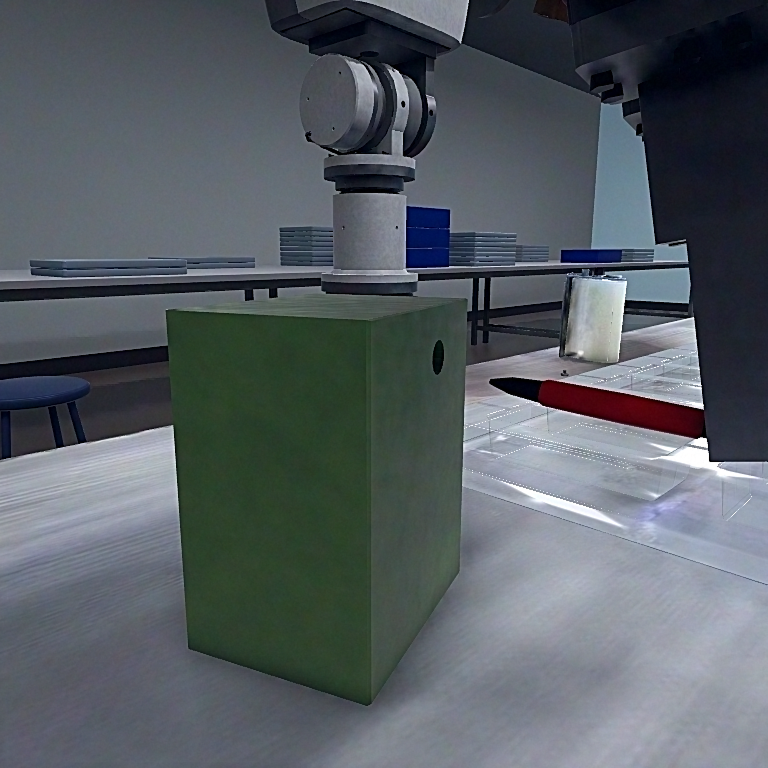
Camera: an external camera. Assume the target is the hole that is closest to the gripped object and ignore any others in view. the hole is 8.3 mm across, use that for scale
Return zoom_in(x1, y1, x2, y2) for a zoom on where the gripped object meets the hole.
zoom_in(370, 200, 650, 480)
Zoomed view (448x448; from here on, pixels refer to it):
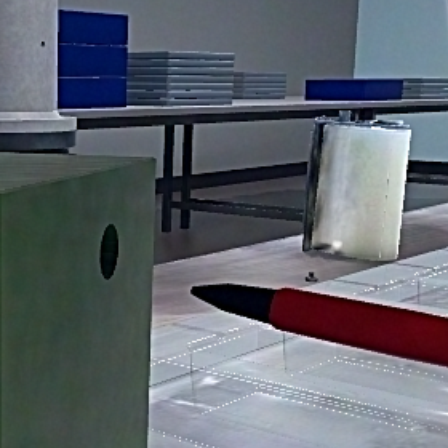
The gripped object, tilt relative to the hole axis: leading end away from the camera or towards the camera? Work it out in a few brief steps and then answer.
If it were straight, the gripped object would be seen about 76° from end-on
It's seen about 71° from end-on
Its tail end leans 76 - 71 = 5° towards the camera, so its leading end points away from the camera
So: Away
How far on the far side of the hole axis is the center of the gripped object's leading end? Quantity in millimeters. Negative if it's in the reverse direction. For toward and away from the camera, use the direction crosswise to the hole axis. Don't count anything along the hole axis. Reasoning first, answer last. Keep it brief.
Leading end at [192, 290], hole at [109, 251]
Gap along the axis ≈ 13.1 mm
Pushed straight in, it lands at [104, 282]
Its miss has a component of 2.1 px towards the camera
Scale that way ≈ 2.2 px/mm
Offset = 2.1 / 2.2 = 1.0 mm
So: -1.0
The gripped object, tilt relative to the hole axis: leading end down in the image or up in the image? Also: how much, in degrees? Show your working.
Leading end at [192, 290]
30 mm back along its center line: [413, 335]
If it were straight, that would be at [419, 309]
The difference has a component of 25.6 px down in the image
At about 7.78 px/mm, that's 25.6 / 7.78 = 3.3 mm
Its tail end leans asin(3.3 / 30) = 6° that way, so its leading end points up in the image
So: 6° up
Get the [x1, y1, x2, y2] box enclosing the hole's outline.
[100, 223, 118, 279]
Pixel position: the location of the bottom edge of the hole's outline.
[107, 280]
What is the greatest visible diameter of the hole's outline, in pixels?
56
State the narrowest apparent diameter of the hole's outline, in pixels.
18
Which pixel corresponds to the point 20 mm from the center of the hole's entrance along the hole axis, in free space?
[245, 261]
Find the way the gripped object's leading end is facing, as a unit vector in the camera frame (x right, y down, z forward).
[-0.86, -0.19, 0.48]
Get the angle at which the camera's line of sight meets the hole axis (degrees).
71
